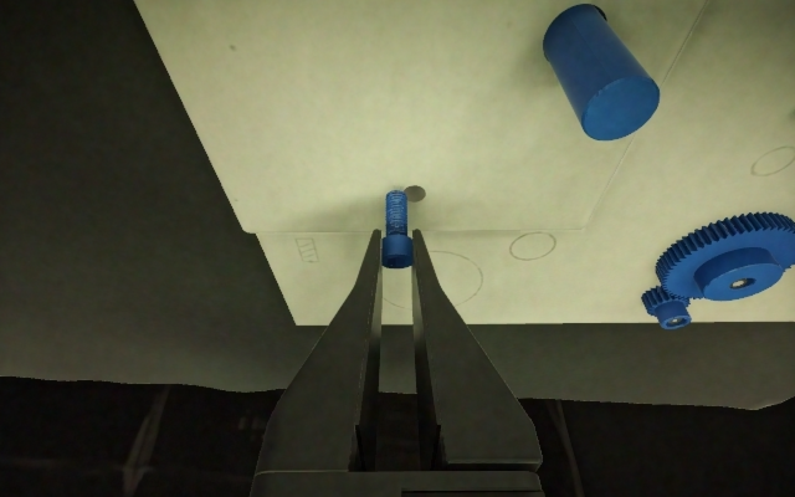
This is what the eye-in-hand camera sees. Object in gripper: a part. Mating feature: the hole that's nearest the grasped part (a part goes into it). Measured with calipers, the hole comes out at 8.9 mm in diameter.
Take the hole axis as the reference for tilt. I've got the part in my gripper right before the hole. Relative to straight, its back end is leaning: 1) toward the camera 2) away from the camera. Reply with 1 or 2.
2
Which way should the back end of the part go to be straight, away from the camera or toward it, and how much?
Toward the camera, 11 degrees.
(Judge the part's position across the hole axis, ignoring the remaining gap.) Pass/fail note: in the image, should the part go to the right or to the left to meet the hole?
To the right
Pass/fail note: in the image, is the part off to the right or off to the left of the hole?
Off to the left
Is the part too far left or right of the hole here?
left
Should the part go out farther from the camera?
Yes
